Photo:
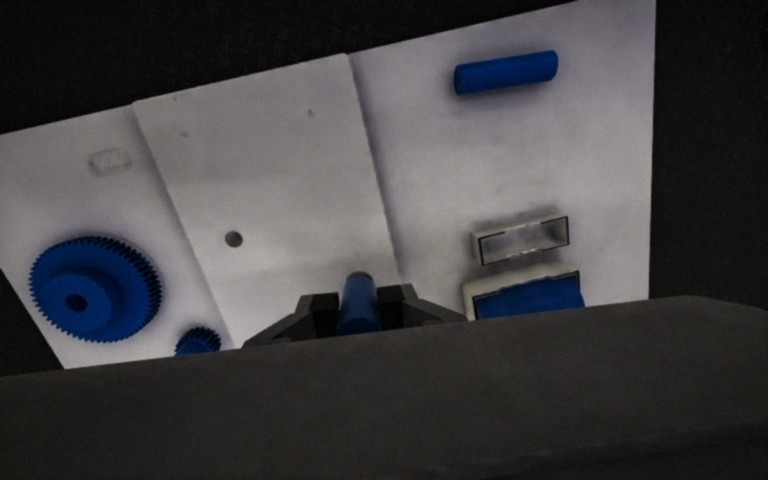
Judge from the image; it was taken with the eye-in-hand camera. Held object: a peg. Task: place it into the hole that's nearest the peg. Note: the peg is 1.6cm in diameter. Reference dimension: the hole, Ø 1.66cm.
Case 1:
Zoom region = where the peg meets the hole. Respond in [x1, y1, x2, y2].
[270, 220, 470, 420]
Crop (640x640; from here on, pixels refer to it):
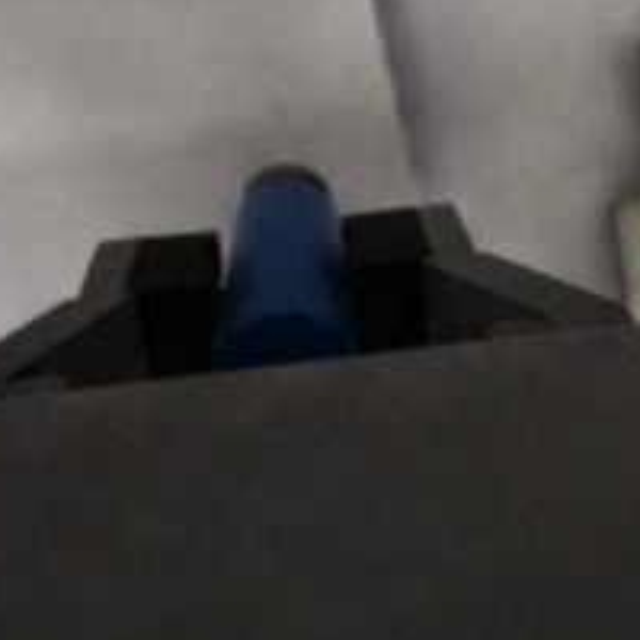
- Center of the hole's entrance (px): (285, 207)
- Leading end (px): (287, 229)
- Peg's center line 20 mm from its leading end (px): (287, 280)
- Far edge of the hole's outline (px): (286, 250)
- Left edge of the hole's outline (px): (239, 209)
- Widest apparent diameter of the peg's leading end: 107 px
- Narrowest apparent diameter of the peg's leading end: 101 px
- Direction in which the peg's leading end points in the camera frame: [-0.07, -0.17, 0.98]
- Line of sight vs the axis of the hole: 24°
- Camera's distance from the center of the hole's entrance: 18.4 cm
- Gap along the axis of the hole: 29.9 mm
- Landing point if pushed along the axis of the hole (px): (285, 156)
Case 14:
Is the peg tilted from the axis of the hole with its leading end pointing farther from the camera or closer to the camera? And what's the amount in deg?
6° farther
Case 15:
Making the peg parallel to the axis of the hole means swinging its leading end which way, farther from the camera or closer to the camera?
Closer
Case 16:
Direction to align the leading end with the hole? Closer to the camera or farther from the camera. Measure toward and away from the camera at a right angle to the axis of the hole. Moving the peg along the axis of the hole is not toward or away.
Farther
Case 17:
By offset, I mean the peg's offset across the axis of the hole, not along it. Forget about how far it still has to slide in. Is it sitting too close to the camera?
Yes
